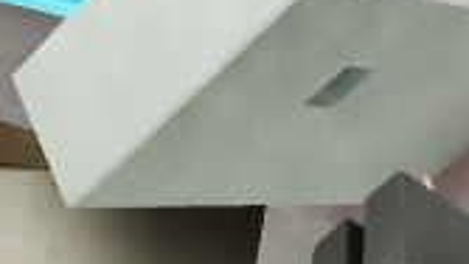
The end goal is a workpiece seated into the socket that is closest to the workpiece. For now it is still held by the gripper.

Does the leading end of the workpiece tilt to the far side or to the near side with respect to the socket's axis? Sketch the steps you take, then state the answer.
If it were straight, the workpiece would be seen about 72° from end-on
It's seen about 52° from end-on
Its tail end leans 72 - 52 = 20° to the near side, so its leading end points to the far side
Answer: far side
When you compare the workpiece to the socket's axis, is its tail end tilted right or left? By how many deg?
left, 10 degrees
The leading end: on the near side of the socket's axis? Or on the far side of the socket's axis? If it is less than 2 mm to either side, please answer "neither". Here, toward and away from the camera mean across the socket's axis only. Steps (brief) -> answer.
Leading end at (415, 183), socket at (339, 87)
Gap along the axis ≈ 15.2 mm
Pushed straight in, it lands at (368, 92)
Its miss has a component of 18.2 px to the far side
Scale that way ≈ 2.77 px/mm
Offset = 18.2 / 2.77 = 6.6 mm
Answer: far side
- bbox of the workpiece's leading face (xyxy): [400, 173, 430, 193]
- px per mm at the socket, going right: 7.3
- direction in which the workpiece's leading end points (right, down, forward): [-0.17, -0.79, 0.59]
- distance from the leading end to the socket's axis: 7.3 mm
